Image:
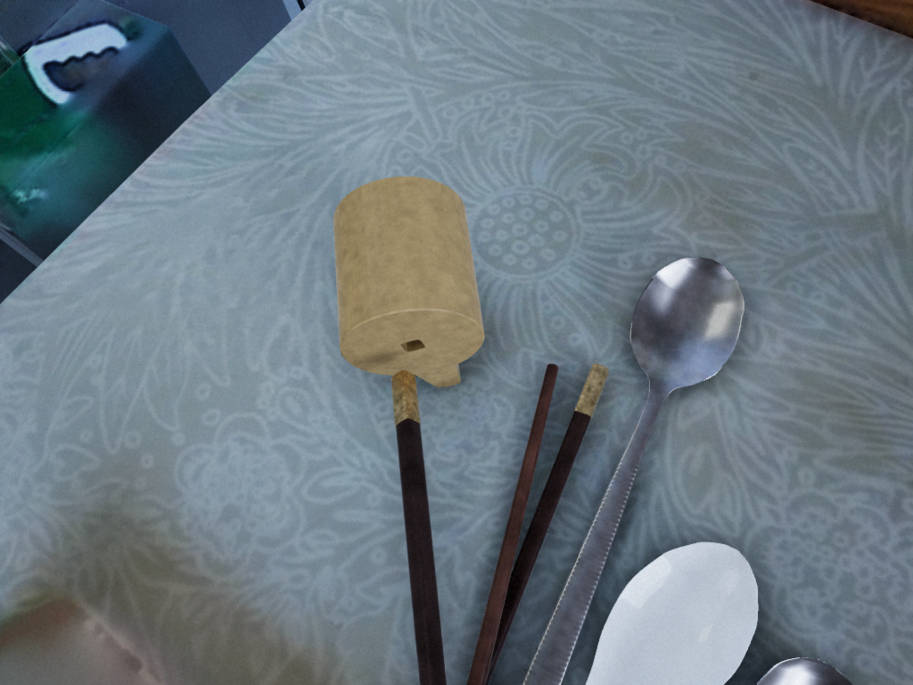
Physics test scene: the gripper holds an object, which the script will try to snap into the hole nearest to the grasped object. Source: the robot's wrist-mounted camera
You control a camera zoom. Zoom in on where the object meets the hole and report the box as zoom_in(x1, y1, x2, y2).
zoom_in(310, 300, 470, 460)
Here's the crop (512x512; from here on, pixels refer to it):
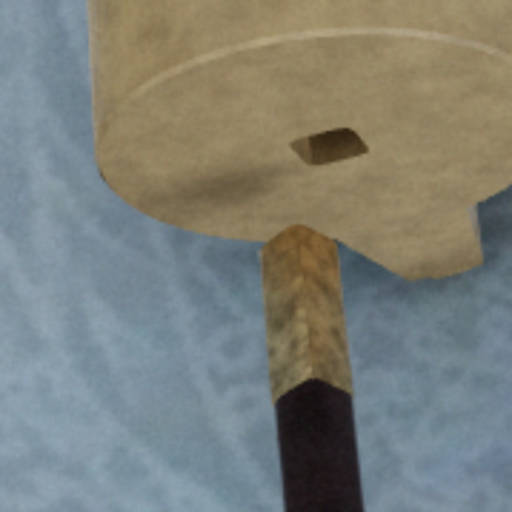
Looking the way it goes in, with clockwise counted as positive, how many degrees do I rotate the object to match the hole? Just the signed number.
+24
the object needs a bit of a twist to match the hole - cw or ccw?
cw
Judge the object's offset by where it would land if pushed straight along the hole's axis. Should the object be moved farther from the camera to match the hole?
No
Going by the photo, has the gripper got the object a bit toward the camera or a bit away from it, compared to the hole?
A bit away from the camera, 3.1 mm.
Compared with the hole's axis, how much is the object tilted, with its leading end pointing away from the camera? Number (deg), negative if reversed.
+15
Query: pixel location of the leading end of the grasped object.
(297, 241)
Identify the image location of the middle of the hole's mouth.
(329, 147)
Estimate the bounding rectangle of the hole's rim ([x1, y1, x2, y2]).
[285, 125, 373, 168]
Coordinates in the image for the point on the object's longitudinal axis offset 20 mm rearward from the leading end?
(311, 386)
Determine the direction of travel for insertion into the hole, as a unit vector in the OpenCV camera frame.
[-0.12, -0.89, 0.44]
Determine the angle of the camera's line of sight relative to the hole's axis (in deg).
63°
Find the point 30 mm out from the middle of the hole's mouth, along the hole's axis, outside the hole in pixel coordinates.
(354, 394)
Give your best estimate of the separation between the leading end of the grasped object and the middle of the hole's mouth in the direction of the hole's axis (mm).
9.9 mm
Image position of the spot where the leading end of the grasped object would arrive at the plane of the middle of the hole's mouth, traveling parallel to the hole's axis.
(290, 163)
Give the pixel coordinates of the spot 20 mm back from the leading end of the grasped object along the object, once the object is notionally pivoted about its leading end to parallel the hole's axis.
(312, 408)
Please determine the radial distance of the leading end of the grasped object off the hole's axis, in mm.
5.6 mm
